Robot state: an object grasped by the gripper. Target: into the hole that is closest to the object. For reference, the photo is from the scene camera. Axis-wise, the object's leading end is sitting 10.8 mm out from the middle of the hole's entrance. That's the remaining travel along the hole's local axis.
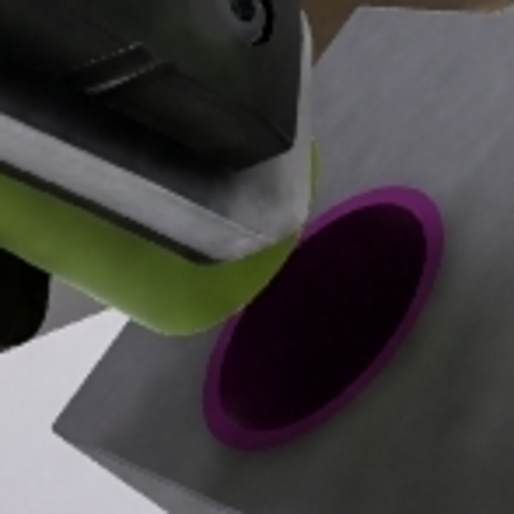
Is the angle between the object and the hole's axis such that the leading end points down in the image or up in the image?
up
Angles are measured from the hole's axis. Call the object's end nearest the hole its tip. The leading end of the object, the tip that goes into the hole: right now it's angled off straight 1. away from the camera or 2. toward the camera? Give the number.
1
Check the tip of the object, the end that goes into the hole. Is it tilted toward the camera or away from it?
Away from it
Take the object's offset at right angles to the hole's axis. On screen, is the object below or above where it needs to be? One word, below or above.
above
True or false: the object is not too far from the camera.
False
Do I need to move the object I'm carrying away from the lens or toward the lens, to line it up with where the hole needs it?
I need to move it toward the lens.
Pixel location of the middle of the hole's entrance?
(320, 313)
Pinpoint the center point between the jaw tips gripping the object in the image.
(152, 188)
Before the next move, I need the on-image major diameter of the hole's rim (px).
277 px
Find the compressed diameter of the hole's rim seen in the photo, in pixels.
134 px
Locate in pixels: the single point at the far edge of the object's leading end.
(167, 176)
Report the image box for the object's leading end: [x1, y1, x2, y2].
[130, 106, 321, 337]
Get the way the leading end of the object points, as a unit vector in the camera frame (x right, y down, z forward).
[0.55, 0.49, 0.68]
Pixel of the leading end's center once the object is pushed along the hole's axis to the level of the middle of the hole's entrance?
(319, 298)
